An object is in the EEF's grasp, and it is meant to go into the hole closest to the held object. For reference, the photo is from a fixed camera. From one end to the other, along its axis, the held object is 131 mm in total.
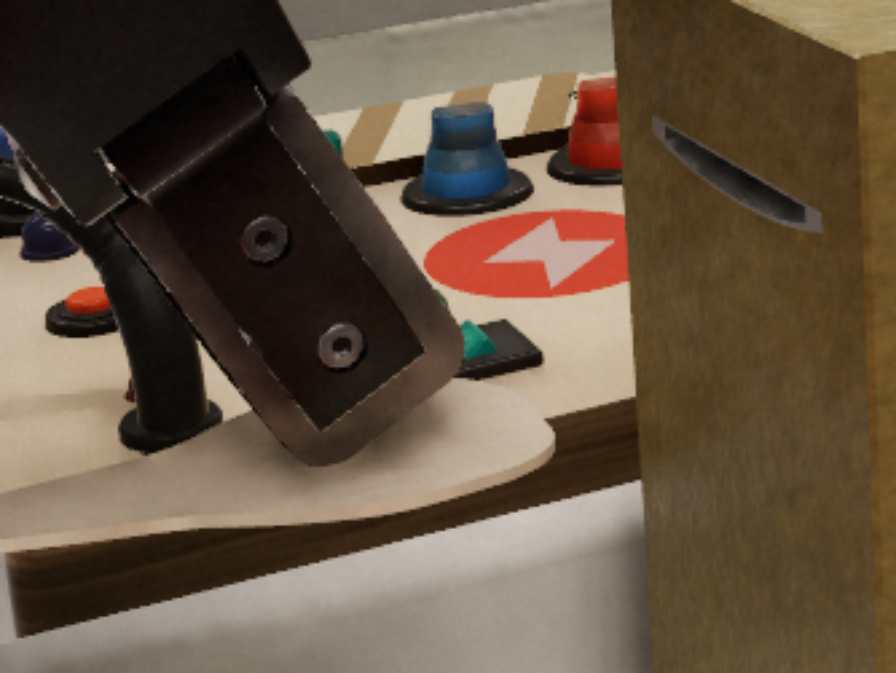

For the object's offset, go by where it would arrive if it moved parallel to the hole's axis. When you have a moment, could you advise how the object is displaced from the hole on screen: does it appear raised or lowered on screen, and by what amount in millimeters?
Lowered, 20.1 mm
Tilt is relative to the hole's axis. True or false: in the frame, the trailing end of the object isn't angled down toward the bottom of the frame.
True
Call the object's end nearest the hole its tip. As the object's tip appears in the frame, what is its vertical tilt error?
Tip tilted down
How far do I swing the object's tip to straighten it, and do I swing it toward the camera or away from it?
3°, away from the camera
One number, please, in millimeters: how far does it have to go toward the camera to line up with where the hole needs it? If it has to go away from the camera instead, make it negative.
+20.8 mm
